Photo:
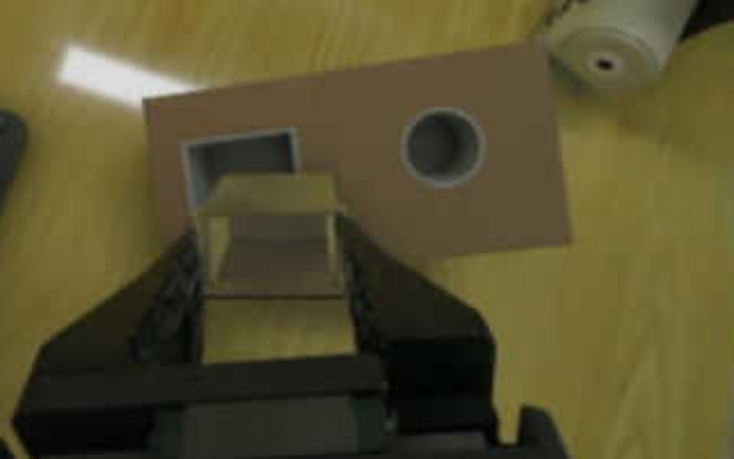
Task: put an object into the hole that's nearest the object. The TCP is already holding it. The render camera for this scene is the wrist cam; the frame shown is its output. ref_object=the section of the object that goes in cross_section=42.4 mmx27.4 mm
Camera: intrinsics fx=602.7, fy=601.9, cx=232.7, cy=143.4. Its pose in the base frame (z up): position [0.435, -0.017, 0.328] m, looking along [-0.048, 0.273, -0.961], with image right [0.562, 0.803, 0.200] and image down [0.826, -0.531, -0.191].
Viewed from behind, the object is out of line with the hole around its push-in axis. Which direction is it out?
Clockwise
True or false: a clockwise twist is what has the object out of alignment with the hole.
True
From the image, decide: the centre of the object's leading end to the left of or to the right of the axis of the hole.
Right
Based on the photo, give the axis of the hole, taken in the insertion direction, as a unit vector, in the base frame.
[0.00, 0.39, -0.92]
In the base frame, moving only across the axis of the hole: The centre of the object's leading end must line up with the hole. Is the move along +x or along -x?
-x
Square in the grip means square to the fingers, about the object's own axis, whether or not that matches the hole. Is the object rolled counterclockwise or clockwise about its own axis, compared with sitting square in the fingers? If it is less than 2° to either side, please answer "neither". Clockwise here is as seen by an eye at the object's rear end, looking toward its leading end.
Clockwise
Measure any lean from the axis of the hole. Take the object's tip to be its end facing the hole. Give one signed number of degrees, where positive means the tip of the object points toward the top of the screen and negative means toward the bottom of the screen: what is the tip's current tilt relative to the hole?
8
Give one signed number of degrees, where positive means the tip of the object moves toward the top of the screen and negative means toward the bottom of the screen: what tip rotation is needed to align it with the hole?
-8
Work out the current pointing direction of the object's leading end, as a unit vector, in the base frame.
[-0.12, 0.45, -0.88]
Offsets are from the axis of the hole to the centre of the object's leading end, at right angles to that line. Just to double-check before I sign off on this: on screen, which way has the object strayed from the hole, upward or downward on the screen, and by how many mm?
Downward, 13.1 mm
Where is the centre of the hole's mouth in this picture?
(242, 172)
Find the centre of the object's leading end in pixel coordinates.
(278, 206)
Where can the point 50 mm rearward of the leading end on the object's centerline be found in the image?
(271, 249)
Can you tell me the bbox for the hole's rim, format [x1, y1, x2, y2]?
[186, 131, 299, 213]
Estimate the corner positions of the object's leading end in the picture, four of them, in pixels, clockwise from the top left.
(225, 174), (329, 171), (331, 238), (228, 240)
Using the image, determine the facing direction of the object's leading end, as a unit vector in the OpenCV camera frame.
[0.12, -0.17, 0.98]
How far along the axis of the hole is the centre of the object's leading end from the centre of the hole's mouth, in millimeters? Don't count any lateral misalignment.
Unclear when looking along the axis: roughly 0 to 20 mm. A side view would help.
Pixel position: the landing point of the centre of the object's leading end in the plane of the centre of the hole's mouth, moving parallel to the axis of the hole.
(279, 205)
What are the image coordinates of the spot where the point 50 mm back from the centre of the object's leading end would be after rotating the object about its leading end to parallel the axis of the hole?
(269, 227)
